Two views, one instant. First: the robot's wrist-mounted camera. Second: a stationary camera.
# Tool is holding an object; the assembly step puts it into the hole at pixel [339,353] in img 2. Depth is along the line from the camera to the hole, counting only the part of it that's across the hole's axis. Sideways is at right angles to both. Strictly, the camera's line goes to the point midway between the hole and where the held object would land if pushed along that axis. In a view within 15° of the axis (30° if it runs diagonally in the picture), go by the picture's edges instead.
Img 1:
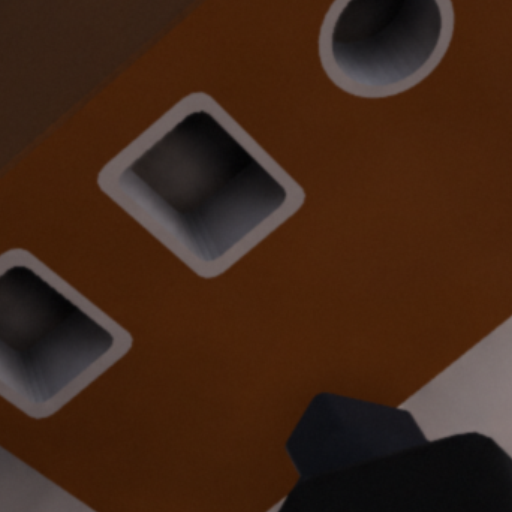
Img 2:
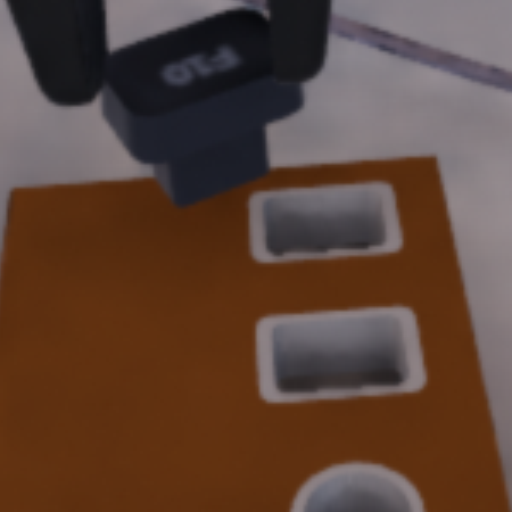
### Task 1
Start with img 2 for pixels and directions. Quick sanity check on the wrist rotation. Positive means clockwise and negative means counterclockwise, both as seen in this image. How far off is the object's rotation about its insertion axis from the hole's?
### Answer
-24°
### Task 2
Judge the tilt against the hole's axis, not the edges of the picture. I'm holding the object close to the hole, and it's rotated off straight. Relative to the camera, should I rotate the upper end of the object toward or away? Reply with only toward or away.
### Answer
away
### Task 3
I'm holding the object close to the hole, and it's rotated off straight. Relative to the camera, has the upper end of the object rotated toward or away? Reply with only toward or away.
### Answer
toward
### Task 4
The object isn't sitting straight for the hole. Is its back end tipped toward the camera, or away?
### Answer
Toward
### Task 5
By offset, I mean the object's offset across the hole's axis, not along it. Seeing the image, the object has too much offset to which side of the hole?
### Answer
The left
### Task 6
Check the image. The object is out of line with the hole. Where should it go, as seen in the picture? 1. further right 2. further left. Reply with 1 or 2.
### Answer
1
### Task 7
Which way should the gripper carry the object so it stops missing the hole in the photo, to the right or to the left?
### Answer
It should carry it to the right.
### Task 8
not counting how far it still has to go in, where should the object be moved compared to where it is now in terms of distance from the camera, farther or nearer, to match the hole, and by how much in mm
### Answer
nearer, 1.5 mm
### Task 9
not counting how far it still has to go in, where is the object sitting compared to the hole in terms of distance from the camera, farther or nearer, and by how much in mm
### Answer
farther, 1.5 mm
